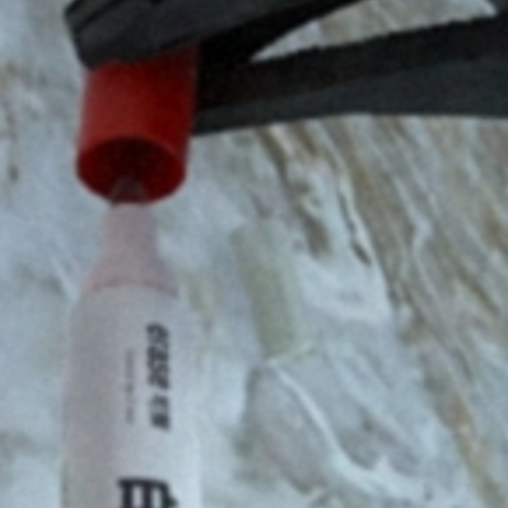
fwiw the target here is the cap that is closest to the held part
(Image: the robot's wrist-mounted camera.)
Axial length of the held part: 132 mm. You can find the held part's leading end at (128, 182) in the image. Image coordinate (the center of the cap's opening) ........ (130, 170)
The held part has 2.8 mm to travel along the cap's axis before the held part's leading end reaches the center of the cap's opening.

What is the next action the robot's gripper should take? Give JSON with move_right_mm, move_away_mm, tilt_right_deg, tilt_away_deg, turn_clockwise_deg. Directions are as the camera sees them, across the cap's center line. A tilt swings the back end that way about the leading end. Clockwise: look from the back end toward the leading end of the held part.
{"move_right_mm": 0.2, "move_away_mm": 0.5, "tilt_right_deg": -4, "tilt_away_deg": 7, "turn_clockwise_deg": 0}
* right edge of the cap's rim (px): (178, 174)
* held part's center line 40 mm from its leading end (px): (129, 414)
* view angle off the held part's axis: 42.3 degrees
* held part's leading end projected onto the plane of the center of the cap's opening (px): (129, 168)
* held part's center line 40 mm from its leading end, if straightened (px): (106, 433)
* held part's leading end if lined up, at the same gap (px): (129, 185)
